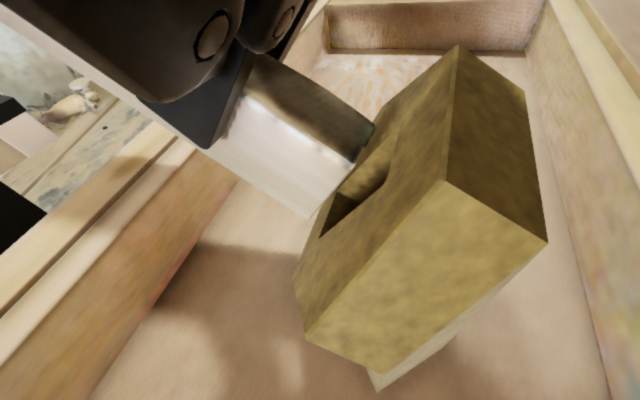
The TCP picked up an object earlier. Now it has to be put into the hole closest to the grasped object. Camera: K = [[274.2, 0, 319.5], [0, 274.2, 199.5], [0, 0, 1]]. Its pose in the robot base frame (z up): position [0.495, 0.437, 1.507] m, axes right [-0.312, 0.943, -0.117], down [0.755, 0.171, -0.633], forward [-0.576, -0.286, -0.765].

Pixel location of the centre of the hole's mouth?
[354, 187]
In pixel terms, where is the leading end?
[340, 176]
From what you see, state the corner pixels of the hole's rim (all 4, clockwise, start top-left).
[401, 121], [385, 183], [318, 239], [337, 190]
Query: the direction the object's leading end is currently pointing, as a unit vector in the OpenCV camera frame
[0.84, 0.55, 0.07]
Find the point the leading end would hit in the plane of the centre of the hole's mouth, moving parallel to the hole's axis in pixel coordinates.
[352, 183]
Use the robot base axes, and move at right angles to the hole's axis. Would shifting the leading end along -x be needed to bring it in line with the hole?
no
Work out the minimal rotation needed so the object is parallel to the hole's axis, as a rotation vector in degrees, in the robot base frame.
[-1, 3, 6]
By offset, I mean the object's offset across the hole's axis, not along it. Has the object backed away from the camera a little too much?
Yes
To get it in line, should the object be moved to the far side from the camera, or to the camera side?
To the camera side, 5.6 mm.
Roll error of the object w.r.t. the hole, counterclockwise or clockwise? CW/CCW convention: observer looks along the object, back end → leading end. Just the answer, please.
clockwise
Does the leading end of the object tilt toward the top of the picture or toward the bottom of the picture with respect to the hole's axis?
down
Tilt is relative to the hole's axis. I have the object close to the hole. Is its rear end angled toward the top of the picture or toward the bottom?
Top
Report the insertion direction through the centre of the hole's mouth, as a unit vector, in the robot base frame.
[0.00, 0.85, -0.52]
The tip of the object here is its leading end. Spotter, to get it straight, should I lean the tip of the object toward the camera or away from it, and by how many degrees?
Away from the camera, 5°
